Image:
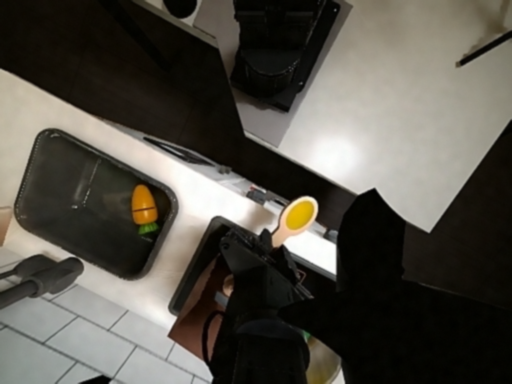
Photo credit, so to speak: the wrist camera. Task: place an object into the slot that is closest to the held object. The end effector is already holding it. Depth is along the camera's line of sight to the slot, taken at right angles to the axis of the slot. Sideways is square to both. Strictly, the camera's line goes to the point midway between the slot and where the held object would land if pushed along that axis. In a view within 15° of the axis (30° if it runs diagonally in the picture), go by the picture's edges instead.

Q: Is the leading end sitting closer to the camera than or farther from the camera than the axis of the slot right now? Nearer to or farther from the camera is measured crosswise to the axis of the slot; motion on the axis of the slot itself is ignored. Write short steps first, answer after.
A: Leading end at x=226, y=292, slot at x=225, y=301
Gap along the axis ≈ 1.8 mm
Pushed straight in, it lands at x=225, y=293
Its miss has a component of 5.7 px farther from the camera
Scale that way ≈ 0.64 px/mm
Offset = 5.7 / 0.64 = 8.9 mm
Answer: farther
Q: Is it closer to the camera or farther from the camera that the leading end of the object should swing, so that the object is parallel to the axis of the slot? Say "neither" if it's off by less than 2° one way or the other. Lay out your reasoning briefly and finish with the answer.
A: If it were straight, the object would be seen about 52° from end-on
It's seen about 58° from end-on
Its rear end leans 58 - 52 = 6° farther from the camera, so its leading end points closer to the camera
Answer: farther
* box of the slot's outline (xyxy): [214, 291, 234, 313]
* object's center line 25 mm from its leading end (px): x=240, y=277
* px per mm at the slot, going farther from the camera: 0.7
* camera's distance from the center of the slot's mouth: 21.0 cm
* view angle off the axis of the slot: 50°
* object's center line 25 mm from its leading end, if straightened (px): x=239, y=277
